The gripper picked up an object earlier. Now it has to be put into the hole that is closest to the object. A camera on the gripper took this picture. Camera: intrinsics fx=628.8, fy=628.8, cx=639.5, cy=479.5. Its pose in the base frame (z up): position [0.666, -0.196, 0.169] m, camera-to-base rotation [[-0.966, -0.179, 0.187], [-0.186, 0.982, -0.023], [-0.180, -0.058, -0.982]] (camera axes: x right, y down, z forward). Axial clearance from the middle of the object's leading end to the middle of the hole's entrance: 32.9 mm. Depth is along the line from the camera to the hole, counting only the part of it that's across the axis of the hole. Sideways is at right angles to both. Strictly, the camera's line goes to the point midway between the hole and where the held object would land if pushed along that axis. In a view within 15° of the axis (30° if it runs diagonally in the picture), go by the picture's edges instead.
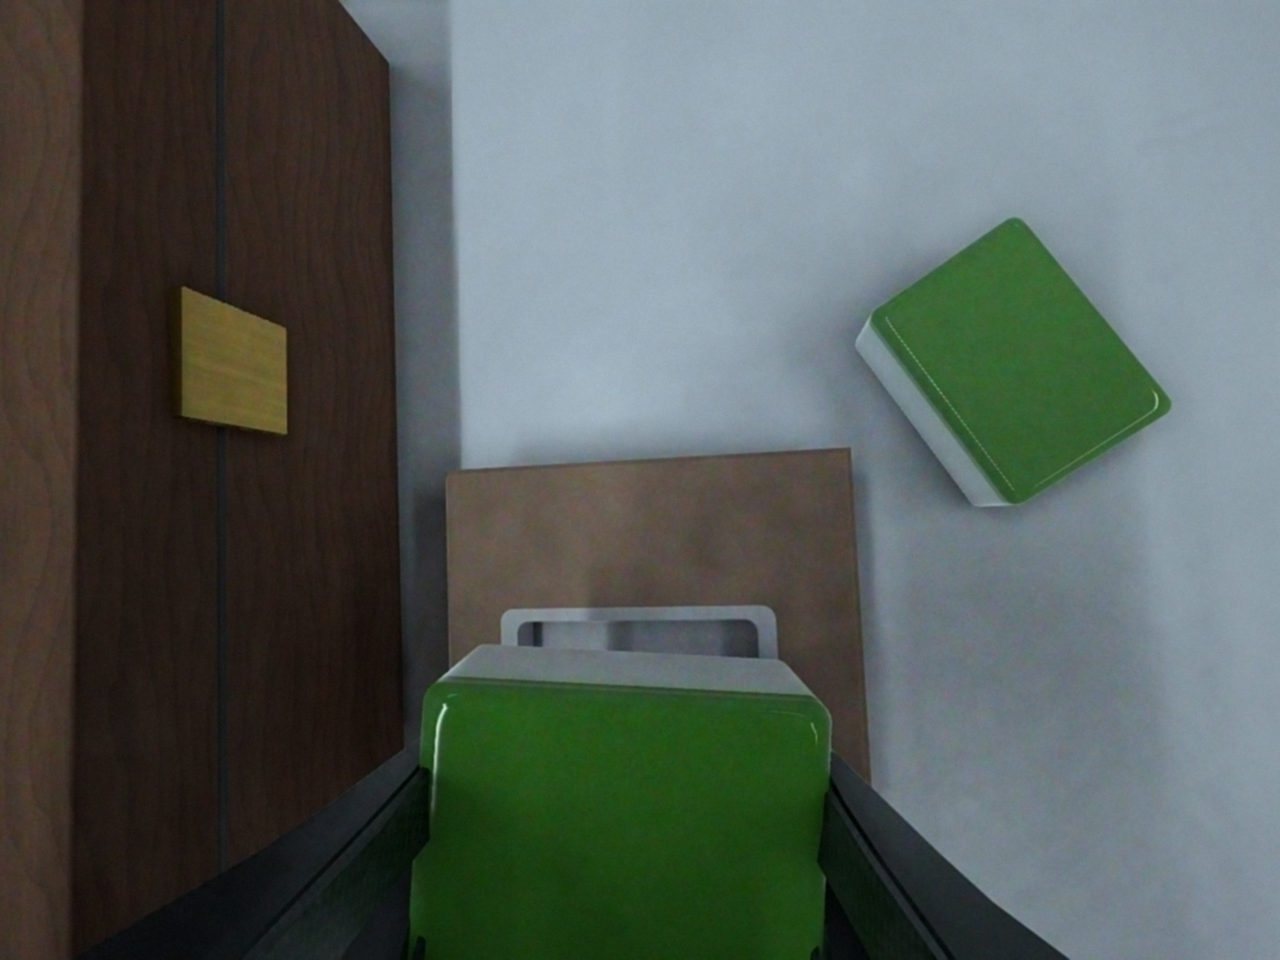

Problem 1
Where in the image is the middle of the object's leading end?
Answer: (625, 763)
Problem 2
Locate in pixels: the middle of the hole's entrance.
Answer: (636, 711)
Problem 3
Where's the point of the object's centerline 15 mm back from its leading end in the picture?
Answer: (622, 806)
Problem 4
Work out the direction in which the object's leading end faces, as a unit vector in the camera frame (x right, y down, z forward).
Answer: [0.00, 0.04, 1.00]
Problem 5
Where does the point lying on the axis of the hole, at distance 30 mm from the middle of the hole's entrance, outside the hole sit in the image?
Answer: (603, 764)
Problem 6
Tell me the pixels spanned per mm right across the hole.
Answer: 4.7
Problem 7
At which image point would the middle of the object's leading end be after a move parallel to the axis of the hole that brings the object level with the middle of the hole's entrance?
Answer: (656, 704)
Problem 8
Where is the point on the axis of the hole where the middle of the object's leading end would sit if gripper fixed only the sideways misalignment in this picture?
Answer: (599, 771)
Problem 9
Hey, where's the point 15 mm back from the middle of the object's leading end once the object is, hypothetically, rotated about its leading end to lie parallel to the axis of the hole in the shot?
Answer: (604, 804)
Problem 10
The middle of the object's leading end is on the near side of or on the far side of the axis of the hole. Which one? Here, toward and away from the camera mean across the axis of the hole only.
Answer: Near side
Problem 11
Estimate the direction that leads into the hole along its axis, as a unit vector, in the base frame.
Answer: [0.00, 0.00, -1.00]
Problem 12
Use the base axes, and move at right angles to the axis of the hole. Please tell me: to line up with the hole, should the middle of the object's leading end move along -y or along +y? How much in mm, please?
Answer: +y, 2.4 mm
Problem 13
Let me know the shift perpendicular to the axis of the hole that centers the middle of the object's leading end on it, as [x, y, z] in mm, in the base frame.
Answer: [4.0, 2.4, 0.0]
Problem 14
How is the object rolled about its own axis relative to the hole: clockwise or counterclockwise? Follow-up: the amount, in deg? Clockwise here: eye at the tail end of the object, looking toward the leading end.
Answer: Clockwise, 5.3°
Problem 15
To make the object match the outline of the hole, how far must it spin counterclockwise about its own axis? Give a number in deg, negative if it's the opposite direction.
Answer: 5.3
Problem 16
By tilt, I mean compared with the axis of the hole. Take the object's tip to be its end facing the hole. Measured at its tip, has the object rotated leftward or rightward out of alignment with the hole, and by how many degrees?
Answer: Leftward, 9.3°
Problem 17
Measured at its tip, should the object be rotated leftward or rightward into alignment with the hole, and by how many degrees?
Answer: Rightward, 9.3°
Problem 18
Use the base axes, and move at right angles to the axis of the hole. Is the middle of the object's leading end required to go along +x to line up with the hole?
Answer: Yes
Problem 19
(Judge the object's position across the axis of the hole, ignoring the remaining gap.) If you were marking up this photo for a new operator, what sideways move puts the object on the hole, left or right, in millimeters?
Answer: Left, 3.0 mm
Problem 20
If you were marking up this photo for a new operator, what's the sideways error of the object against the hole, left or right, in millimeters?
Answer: Right, 3.0 mm
